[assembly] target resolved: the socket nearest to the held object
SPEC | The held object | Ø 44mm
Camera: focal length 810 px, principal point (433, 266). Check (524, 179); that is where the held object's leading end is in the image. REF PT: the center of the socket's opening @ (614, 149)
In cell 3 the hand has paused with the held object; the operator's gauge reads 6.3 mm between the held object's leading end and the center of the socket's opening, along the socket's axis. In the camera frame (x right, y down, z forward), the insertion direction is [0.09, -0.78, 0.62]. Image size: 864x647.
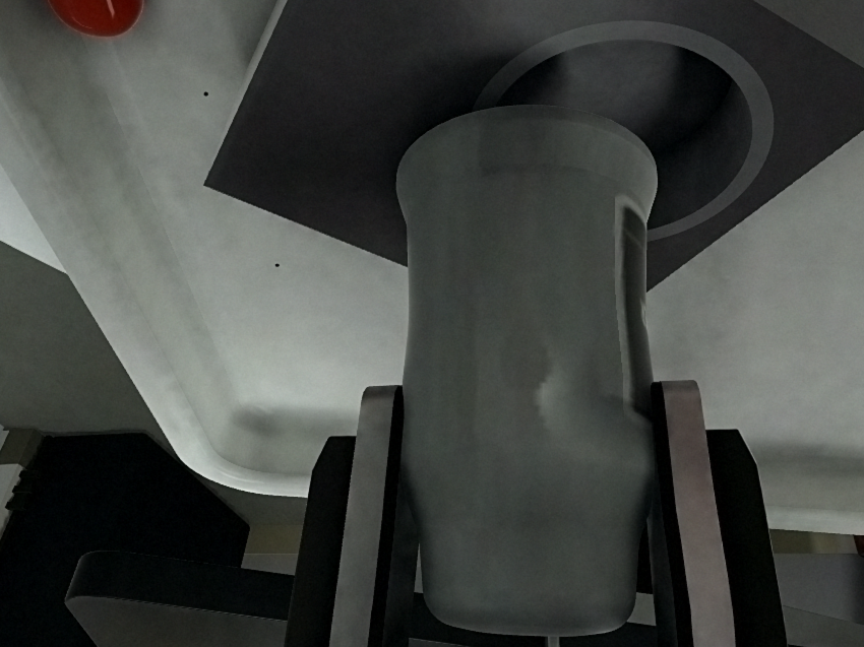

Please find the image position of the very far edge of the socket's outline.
(610, 234)
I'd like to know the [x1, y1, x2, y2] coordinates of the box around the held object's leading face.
[397, 101, 656, 237]
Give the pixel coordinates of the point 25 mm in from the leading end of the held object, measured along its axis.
(525, 313)
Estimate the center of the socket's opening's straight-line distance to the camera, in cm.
14.6 cm
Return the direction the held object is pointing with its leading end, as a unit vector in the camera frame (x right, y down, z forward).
[0.04, -0.90, 0.43]
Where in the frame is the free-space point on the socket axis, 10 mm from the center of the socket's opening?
(616, 190)
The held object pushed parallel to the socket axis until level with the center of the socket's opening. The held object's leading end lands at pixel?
(525, 153)
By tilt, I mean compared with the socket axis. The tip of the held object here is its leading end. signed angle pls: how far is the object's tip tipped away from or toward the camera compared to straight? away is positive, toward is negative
-13.4°
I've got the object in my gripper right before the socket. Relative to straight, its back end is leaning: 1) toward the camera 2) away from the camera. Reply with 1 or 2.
2
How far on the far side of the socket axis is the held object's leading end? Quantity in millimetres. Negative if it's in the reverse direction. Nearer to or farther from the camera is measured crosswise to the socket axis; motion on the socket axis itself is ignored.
0
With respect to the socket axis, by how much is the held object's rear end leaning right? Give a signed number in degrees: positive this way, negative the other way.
+0.8
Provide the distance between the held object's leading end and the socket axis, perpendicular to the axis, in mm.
15
